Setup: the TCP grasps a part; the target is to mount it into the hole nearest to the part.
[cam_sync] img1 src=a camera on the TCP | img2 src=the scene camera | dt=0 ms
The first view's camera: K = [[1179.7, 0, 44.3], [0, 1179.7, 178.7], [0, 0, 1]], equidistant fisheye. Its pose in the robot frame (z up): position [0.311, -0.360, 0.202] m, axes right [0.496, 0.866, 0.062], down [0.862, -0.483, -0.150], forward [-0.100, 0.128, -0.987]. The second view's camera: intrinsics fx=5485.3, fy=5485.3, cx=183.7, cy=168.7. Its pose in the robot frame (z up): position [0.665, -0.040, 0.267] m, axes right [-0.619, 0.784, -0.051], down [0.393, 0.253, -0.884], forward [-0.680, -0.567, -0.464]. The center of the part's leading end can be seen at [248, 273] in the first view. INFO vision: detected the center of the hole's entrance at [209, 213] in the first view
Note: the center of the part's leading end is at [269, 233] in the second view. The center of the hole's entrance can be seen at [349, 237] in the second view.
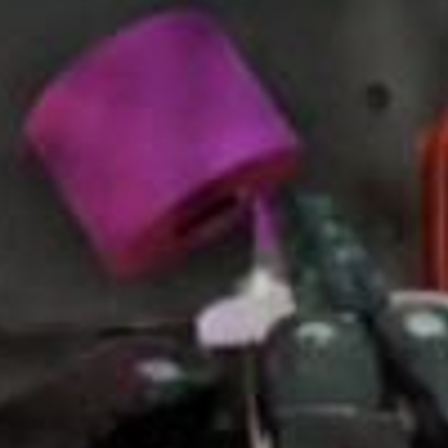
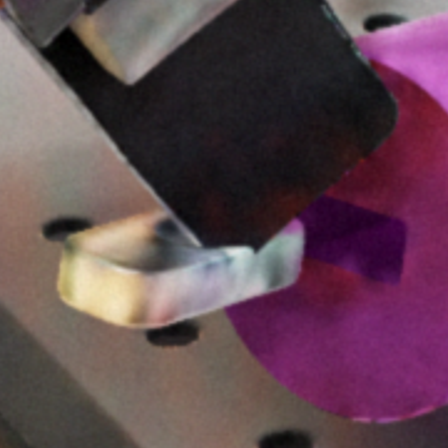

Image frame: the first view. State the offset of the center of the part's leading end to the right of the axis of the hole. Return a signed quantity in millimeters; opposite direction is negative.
-0.1
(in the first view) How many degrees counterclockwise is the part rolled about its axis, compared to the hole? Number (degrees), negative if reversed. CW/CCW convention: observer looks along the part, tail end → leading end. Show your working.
Across its leading end, its midline runs from [220, 288] to [274, 257]
Matched to the hole, that would run from [220, 289] to [275, 257]
So it's rolled about 2° clockwise
Final answer: -2
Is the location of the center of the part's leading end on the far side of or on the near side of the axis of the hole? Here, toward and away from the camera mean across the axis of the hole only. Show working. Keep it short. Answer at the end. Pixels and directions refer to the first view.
The first view: leading end at [248, 273], hole at [209, 213]
The second view: leading end at [269, 233], hole at [349, 237]
Let g be the gap along the axis, d the offset away from the first view's camera, and s the offset to the right in the first view
s ≈ -0.1 mm
In the first view it looks 10.9 mm out along the axis: 0.97 g + 0.22 d = 10.9
In the second view it looks -2.6 mm across the axis (down is positive): 0.96 d + 0.27 s = -2.6
Solving: g = 11.8 mm, d = -2.7 mm
Final answer: Near side
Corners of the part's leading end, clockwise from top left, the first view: [223, 283], [277, 252], [271, 263], [218, 293]
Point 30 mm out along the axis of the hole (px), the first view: [313, 374]
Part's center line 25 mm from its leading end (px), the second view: [97, 286]
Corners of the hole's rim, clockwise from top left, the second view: [298, 186], [408, 222], [400, 288], [291, 250]
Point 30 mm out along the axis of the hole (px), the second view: [150, 302]
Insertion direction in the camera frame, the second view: [0.61, -0.18, 0.77]
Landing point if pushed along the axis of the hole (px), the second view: [345, 209]
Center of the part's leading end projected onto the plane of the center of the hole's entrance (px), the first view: [206, 210]
